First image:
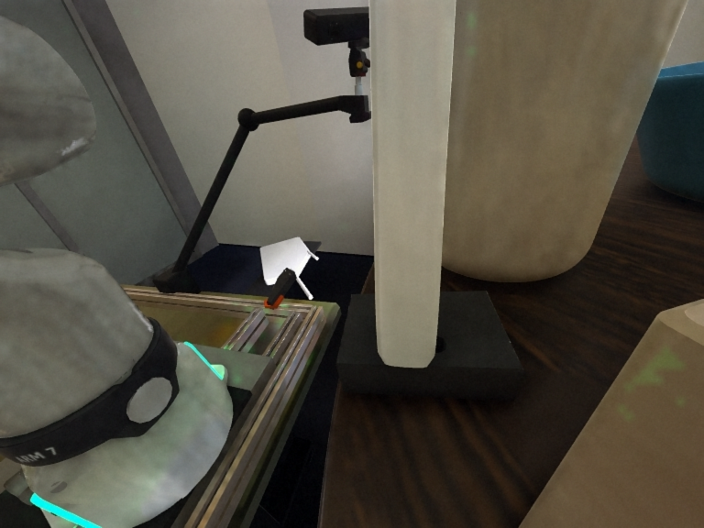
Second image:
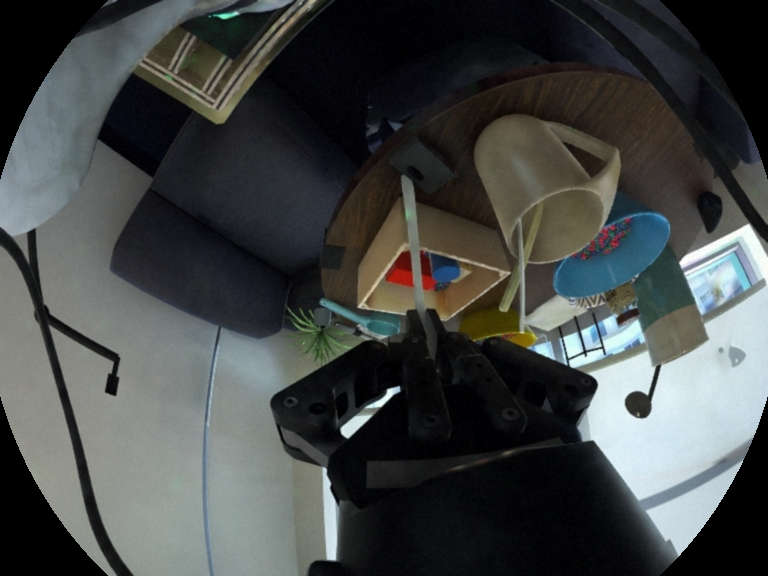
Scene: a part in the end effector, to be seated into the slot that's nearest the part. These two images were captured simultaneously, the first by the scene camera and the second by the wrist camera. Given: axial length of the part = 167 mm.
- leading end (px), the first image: (405, 363)
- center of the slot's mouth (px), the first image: (412, 342)
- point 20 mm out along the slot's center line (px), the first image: (410, 292)
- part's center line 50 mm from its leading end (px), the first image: (408, 186)
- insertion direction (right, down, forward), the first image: [0.15, 0.84, 0.52]
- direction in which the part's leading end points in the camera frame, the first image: [0.11, 0.81, 0.57]
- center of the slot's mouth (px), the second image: (415, 173)
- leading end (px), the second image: (406, 178)
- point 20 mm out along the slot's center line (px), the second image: (417, 187)
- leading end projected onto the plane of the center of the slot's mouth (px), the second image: (406, 177)
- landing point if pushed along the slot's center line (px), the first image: (405, 366)
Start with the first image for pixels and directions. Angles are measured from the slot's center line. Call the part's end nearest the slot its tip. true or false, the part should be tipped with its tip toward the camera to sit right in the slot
true
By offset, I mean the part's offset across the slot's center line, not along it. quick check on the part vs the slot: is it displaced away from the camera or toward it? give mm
toward the camera, 8.3 mm
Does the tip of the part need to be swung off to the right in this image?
Yes.
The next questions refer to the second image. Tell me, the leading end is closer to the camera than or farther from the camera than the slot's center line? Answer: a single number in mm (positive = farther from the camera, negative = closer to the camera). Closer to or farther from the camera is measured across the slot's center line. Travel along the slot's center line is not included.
+3.1
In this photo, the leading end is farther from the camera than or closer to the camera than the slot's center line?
farther
